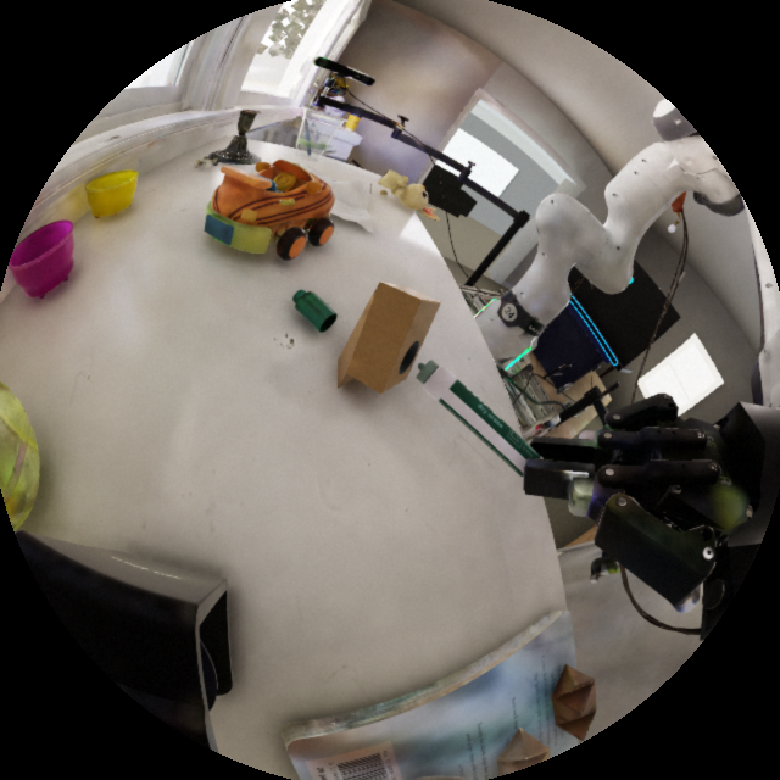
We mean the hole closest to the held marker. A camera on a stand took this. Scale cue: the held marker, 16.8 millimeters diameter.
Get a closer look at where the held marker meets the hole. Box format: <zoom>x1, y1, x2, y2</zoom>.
<zoom>370, 290, 540, 460</zoom>
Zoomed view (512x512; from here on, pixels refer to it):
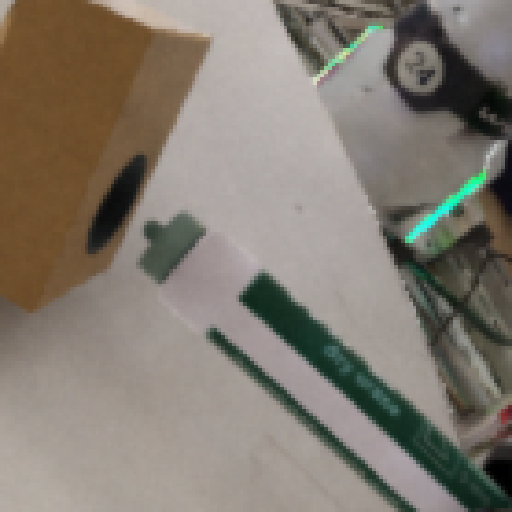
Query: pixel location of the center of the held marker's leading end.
(145, 224)
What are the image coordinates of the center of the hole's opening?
(117, 205)
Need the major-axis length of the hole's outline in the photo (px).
99
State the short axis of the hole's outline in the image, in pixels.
25
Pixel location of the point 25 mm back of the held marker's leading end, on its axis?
(249, 315)
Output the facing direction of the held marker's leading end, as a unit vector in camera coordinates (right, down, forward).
[-0.73, -0.66, 0.16]
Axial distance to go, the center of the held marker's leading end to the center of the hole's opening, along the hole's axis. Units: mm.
4.7 mm
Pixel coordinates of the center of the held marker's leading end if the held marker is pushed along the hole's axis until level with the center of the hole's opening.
(122, 211)
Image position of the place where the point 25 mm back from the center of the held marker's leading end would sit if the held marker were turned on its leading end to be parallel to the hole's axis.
(266, 292)
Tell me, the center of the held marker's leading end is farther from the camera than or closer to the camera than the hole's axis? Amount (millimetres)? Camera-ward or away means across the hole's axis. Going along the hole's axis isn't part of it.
Can't tell exactly from this view: probably between 3.0 mm farther and 14.0 mm farther. A closer look or another angle would help.
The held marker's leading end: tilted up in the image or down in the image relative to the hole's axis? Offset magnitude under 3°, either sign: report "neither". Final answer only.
up
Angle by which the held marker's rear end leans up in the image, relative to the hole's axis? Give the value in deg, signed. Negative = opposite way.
-12
